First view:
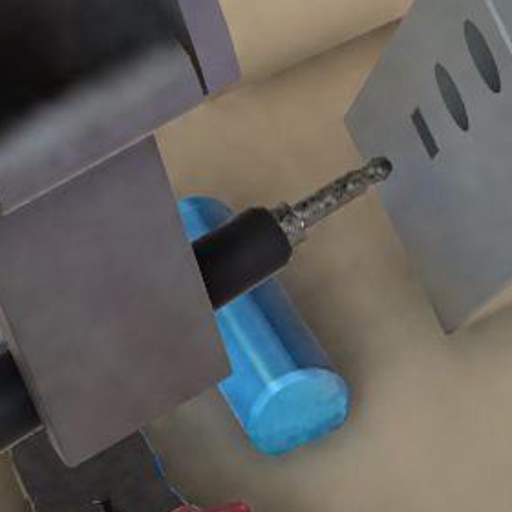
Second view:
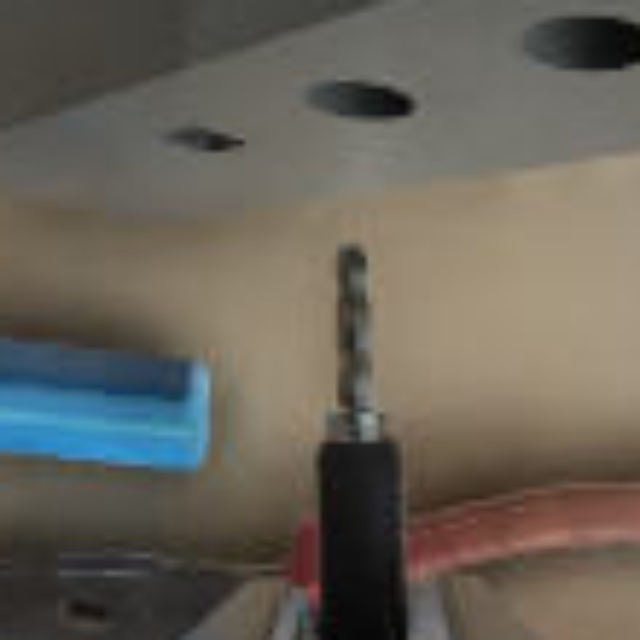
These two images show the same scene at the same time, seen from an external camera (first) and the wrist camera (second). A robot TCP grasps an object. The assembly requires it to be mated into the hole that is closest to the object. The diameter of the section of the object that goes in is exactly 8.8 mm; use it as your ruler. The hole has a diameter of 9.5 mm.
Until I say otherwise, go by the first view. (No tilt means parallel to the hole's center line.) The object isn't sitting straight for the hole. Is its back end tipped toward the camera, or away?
Toward
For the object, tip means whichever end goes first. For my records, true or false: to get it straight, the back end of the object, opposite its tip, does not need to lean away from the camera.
False
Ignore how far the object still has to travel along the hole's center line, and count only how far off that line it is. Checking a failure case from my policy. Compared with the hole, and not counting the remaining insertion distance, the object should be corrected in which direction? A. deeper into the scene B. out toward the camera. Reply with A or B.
B
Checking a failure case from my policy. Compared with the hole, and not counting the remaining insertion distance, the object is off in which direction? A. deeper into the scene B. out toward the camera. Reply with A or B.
A
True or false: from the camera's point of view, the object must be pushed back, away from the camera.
False
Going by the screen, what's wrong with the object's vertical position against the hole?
It's low
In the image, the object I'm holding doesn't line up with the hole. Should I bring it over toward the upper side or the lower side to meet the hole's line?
upper
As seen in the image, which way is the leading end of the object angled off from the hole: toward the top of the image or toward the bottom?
top
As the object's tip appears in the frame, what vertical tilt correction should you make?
Tip tilted down
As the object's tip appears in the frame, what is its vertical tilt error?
Tip tilted up
